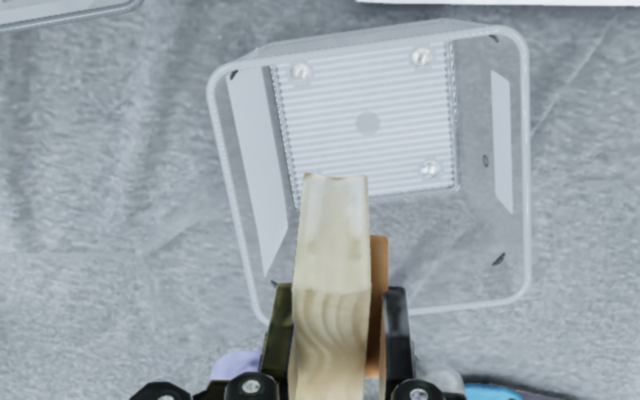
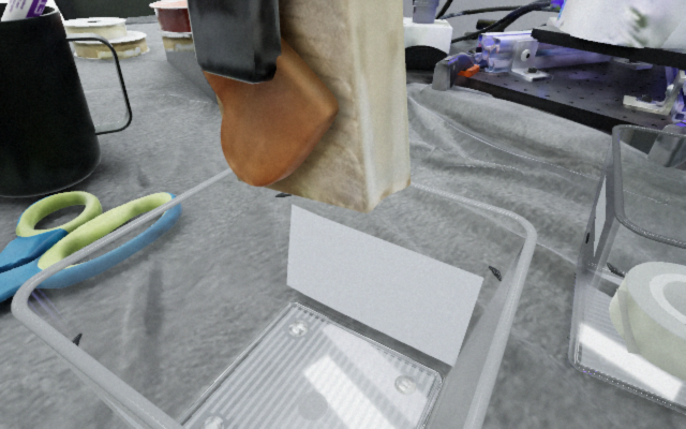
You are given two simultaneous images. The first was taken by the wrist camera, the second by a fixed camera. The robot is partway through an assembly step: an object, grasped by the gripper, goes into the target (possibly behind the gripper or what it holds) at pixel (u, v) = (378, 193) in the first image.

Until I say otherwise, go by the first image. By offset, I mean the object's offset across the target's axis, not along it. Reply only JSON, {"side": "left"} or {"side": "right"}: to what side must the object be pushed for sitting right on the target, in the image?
{"side": "right"}
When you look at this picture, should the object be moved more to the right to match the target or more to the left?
right
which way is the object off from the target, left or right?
left
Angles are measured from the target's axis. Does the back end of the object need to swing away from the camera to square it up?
No
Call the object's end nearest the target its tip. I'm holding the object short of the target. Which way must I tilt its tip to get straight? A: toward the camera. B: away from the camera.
B
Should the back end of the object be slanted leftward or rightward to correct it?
It should be slanted rightward.
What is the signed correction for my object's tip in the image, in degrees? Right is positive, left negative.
-3°
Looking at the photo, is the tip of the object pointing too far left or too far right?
It's pointing too far right.
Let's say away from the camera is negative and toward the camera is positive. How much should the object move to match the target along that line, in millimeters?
+9.1 mm
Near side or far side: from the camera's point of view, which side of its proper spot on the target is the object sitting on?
Far side
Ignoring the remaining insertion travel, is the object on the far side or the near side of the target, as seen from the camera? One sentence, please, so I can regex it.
It is on the far side.
